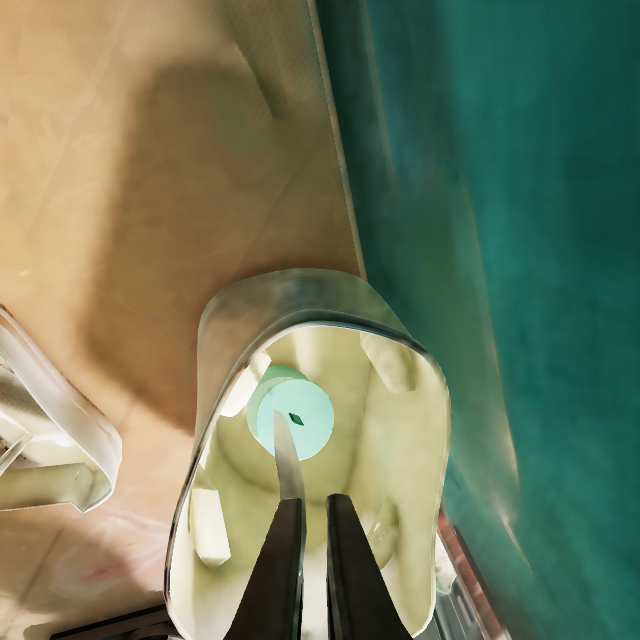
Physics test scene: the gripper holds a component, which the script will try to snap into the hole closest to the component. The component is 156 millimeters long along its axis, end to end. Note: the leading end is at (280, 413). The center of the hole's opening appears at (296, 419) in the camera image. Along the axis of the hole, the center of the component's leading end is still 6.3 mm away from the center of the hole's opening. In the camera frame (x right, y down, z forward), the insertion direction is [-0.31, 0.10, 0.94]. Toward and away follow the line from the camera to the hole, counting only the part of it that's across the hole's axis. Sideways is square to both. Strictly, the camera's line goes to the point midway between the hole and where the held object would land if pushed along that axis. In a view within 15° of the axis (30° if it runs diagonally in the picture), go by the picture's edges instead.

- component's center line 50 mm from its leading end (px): (282, 432)
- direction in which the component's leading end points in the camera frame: [-0.12, 0.06, 0.99]
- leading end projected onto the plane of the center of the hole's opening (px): (277, 412)
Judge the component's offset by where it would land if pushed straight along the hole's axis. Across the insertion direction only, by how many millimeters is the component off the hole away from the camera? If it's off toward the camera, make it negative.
-11.5 mm
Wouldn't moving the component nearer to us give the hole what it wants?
No
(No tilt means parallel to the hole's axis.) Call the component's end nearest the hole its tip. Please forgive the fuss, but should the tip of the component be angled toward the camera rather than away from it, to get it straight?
Yes
